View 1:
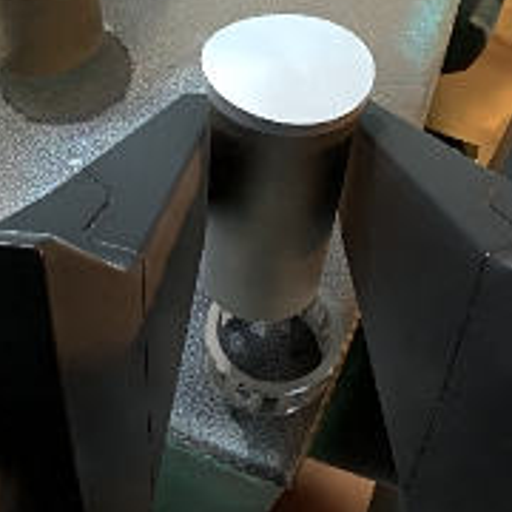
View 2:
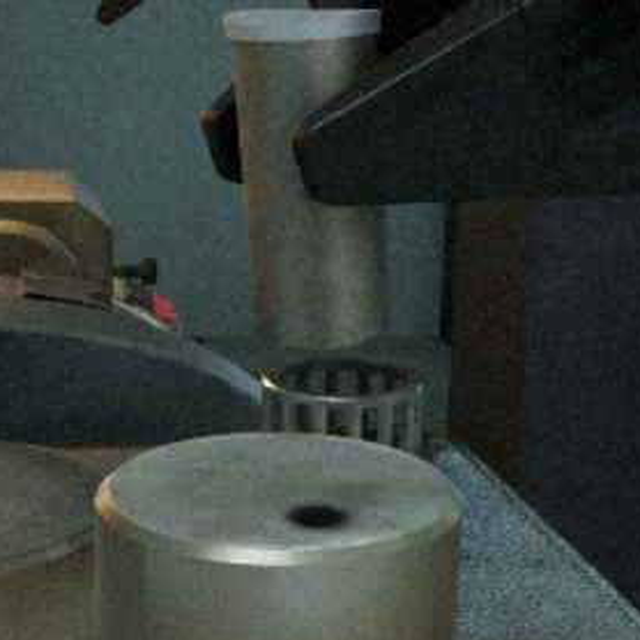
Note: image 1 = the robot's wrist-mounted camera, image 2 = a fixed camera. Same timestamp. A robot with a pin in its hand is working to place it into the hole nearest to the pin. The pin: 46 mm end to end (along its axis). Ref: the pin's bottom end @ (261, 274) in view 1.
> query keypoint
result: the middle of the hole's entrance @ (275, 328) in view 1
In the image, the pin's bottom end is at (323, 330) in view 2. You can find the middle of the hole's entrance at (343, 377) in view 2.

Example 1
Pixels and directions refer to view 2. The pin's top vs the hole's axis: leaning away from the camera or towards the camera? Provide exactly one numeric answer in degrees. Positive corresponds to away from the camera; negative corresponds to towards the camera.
-5
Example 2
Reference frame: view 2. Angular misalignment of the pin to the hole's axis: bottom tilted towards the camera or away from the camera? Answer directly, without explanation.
away
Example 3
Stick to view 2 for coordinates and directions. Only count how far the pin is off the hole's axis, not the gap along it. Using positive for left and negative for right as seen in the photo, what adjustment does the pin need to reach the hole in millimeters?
-3.2 mm
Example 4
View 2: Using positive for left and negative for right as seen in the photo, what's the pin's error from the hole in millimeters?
+3.2 mm
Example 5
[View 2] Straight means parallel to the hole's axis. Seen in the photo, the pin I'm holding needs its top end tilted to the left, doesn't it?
No
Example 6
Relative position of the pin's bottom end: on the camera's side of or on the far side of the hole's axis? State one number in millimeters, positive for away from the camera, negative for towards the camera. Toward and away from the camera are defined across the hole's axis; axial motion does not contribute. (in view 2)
-6.3
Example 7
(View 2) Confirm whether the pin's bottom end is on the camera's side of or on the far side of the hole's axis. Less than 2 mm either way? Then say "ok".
camera's side
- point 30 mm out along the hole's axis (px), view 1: (298, 243)
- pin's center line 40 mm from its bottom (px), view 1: (284, 95)
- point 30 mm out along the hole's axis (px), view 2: (350, 181)
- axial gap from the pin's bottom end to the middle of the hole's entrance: 8.7 mm
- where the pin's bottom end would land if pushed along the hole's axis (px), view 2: (321, 387)
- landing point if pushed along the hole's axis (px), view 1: (256, 296)
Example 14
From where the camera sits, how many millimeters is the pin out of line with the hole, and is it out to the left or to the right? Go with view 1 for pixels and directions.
4.5 mm, to the left
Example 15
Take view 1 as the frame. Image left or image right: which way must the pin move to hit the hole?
Image right
